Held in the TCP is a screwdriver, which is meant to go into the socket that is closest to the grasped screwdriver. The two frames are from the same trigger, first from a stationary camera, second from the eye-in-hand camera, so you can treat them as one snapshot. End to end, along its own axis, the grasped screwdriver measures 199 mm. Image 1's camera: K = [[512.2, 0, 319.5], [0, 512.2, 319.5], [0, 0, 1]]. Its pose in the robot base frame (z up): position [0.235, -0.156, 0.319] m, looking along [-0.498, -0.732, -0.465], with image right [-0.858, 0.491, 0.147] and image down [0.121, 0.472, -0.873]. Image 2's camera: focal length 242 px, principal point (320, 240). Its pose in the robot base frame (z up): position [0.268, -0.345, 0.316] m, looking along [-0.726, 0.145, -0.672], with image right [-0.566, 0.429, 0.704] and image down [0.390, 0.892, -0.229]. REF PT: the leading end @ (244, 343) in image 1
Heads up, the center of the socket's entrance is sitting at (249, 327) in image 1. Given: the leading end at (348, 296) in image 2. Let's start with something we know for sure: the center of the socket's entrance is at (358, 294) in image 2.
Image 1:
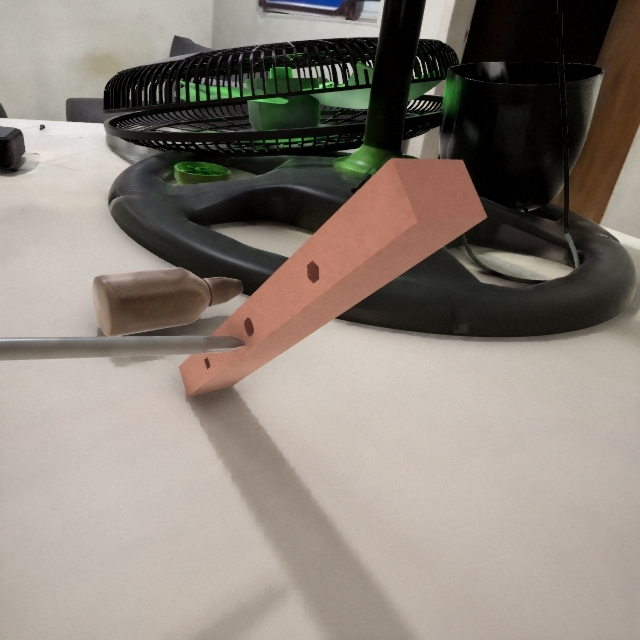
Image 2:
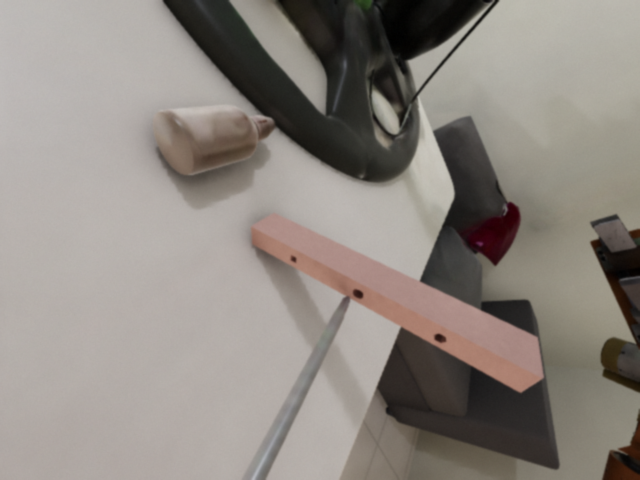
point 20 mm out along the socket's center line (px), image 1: (191, 338)
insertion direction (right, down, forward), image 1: [0.81, -0.16, 0.56]
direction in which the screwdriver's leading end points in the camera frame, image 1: [0.79, 0.01, 0.61]
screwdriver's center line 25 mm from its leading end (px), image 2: (332, 327)
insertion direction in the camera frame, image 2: [0.53, -0.47, 0.71]
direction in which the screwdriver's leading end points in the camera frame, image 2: [0.40, -0.39, 0.83]
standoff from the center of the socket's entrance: 1.3 mm
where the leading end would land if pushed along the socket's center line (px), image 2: (349, 295)
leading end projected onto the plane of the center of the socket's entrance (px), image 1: (248, 343)

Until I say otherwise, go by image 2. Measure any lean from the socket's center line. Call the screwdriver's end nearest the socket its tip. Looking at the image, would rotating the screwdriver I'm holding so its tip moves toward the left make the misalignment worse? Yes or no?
Yes

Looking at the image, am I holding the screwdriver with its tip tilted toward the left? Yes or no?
Yes

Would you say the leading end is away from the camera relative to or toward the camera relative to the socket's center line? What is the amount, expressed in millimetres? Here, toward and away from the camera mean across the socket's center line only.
away, 5.0 mm

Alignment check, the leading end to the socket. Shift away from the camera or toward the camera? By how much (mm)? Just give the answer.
toward, 5.0 mm

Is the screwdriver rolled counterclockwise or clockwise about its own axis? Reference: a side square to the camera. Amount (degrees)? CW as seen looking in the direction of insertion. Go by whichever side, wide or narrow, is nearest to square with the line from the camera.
Unclear from this view: probably between 15° clockwise and 21° counterclockwise. A closer look or another angle would help.

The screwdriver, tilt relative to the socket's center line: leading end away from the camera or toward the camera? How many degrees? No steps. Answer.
away, 9°
